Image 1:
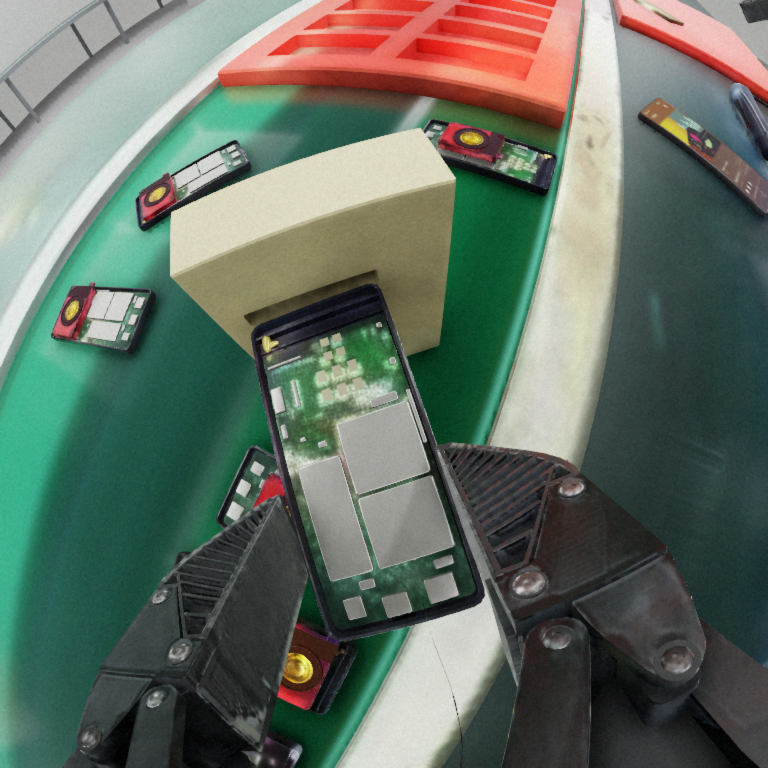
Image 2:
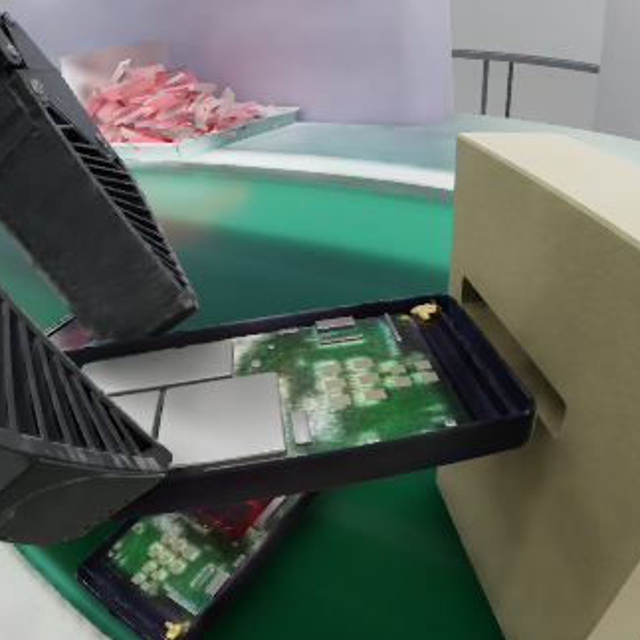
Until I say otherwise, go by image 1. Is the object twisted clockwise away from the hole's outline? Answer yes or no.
No
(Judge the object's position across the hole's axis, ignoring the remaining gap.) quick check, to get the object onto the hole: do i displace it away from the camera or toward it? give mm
toward the camera, 2.3 mm
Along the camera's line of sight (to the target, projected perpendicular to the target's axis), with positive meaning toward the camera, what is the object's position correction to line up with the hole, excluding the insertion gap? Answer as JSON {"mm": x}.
{"mm": 2.3}
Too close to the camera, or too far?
Too far.
